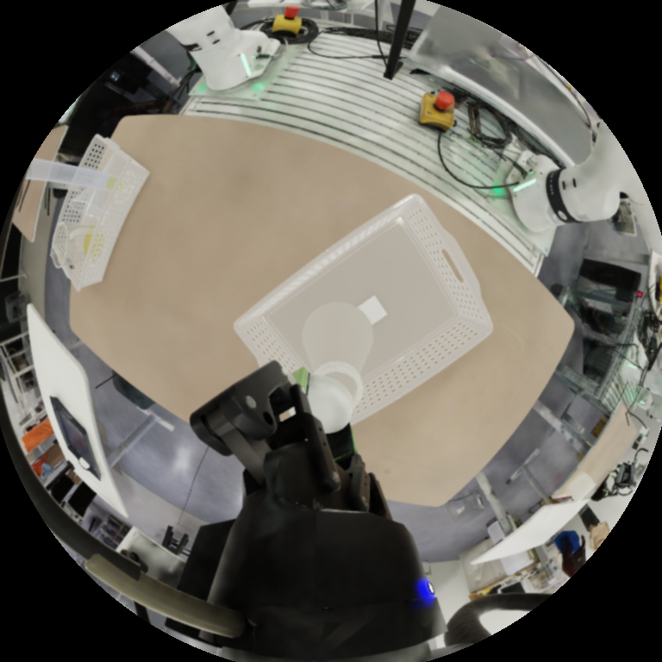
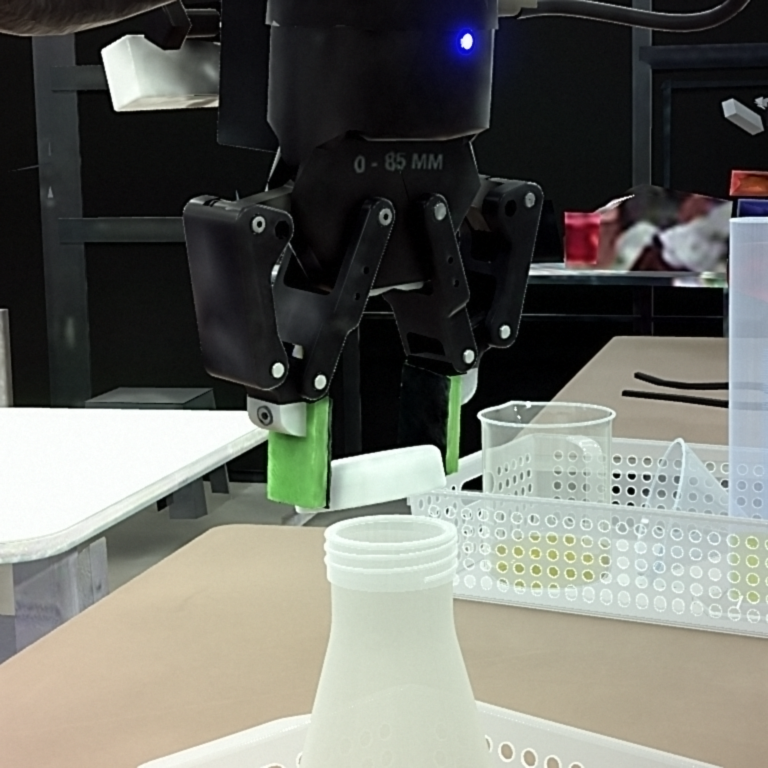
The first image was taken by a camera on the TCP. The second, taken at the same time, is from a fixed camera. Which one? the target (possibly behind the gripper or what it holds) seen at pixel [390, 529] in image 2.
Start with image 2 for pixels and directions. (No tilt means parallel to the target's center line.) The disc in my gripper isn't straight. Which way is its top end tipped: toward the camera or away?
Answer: Away from the camera.

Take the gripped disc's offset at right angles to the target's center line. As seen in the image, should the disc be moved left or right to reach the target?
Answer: Right

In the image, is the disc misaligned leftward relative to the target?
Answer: Yes

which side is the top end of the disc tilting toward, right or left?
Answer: left

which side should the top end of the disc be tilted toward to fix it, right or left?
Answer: right

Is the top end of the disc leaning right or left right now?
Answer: Left

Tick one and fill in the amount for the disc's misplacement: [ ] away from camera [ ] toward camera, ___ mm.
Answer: Away from camera, 10.8 mm

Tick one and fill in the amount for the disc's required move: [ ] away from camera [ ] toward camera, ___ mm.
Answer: Toward camera, 10.8 mm
